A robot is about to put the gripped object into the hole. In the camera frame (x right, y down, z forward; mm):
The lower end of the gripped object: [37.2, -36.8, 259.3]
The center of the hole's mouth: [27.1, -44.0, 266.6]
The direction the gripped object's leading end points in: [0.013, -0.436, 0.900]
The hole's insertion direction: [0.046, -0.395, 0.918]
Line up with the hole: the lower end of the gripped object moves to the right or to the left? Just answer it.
Left
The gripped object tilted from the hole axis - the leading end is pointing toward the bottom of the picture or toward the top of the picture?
Up
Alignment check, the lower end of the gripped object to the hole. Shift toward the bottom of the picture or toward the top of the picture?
Up
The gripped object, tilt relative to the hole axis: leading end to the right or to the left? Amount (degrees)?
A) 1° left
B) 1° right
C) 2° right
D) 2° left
D
